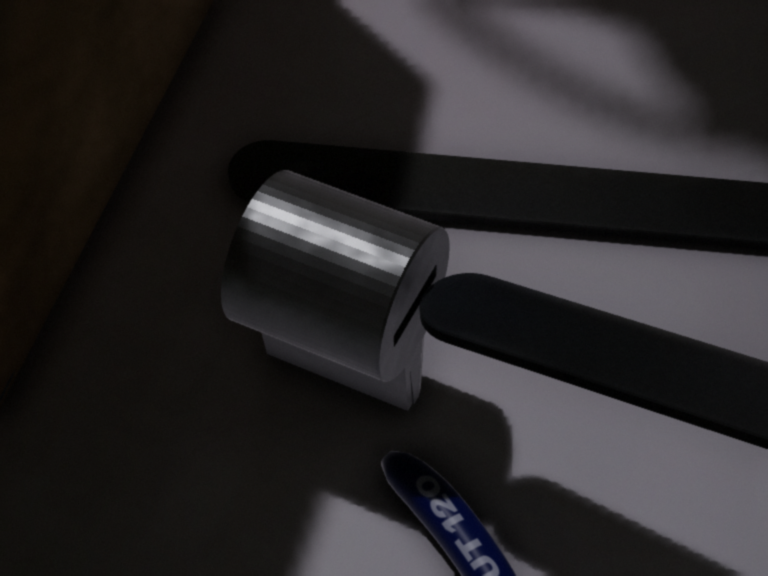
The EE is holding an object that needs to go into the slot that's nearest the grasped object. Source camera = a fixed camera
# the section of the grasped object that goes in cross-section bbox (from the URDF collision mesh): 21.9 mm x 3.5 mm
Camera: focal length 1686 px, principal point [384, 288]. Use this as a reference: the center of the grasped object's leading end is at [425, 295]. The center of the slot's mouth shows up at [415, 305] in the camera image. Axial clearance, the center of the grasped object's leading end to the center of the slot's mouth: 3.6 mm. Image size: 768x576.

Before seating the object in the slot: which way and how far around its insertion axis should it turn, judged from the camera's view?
counterclockwise 10°
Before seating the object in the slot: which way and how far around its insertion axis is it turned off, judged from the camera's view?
clockwise 10°
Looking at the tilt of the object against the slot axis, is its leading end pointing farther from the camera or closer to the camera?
farther
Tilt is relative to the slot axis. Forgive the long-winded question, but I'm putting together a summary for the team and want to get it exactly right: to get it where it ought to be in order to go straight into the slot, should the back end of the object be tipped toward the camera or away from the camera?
Away
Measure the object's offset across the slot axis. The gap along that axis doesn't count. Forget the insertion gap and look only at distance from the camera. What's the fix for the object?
Move it away from the camera.
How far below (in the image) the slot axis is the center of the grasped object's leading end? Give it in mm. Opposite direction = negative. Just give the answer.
-3.1
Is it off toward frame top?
Yes
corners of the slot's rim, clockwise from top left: [436, 263], [436, 275], [393, 348], [393, 336]
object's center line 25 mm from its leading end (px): [523, 326]
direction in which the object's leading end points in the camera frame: [-0.86, -0.28, 0.42]
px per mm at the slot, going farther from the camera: 1.1
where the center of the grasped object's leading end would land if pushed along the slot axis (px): [411, 289]
